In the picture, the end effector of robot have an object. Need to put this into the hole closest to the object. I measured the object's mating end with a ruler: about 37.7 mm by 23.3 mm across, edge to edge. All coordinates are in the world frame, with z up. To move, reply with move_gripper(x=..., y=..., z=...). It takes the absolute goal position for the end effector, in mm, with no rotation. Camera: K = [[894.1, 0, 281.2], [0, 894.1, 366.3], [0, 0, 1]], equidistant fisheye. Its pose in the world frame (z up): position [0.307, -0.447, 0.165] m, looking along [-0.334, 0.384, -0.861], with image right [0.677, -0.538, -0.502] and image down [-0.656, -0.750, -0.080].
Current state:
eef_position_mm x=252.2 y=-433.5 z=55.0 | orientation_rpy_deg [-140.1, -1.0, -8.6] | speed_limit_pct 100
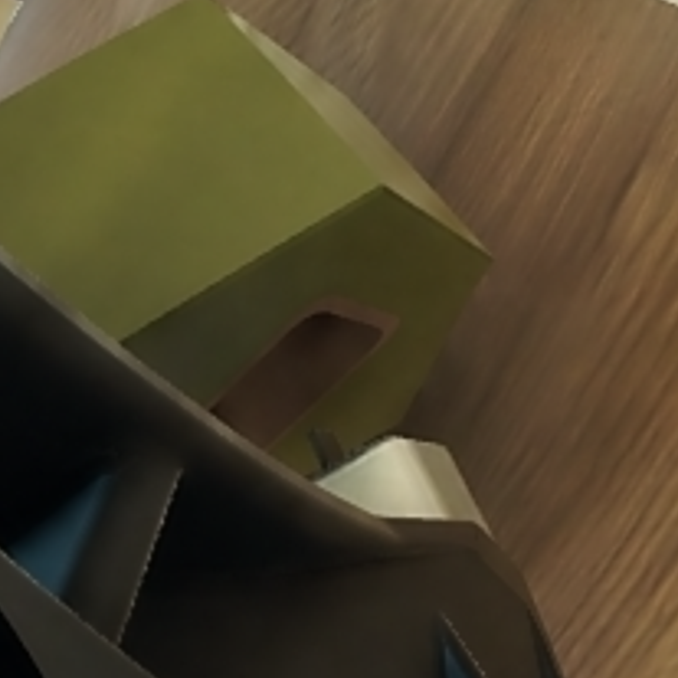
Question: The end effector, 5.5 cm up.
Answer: move_gripper(x=252.2, y=-433.5, z=110.0)
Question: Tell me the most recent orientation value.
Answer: [-140.1, -1.0, -8.6]
